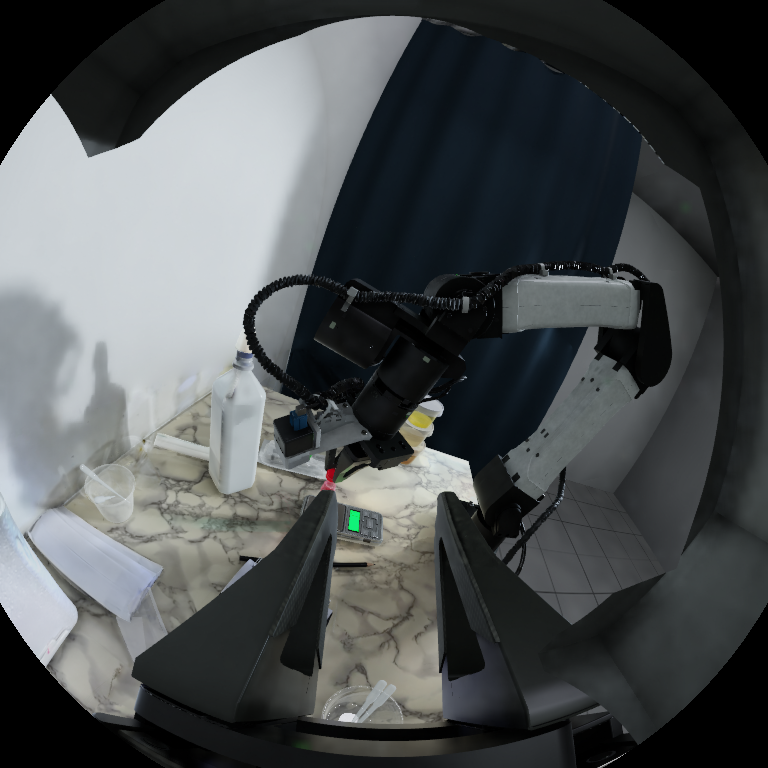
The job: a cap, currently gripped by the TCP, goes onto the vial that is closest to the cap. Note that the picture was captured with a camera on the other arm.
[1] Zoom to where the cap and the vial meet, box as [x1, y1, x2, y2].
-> [280, 440, 380, 540]
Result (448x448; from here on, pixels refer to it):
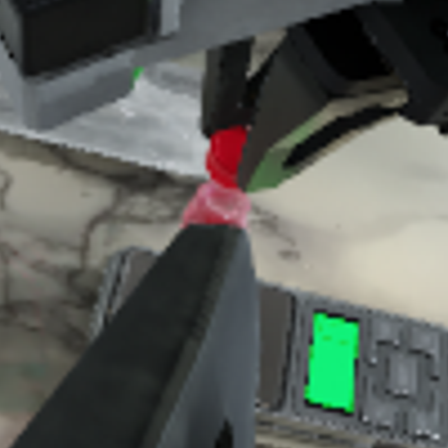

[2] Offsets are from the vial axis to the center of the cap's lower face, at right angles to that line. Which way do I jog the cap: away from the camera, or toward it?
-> toward

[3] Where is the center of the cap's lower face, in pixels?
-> (229, 167)

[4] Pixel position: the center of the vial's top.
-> (223, 197)

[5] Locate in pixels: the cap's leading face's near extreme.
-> (222, 187)

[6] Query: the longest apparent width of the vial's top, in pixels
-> 55 px

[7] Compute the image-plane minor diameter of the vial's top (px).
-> 36 px

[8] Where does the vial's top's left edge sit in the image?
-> (197, 188)

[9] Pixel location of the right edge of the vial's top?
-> (250, 206)

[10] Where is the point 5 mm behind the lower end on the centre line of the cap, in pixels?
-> (235, 158)

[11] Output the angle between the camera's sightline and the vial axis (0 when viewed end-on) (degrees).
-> 48 degrees

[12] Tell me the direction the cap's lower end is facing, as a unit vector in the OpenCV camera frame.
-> [-0.46, 0.75, 0.48]

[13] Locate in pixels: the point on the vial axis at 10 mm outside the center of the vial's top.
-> (232, 173)

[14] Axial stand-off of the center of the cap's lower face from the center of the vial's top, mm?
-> 4 mm

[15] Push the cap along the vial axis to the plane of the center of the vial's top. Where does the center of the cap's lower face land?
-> (226, 176)
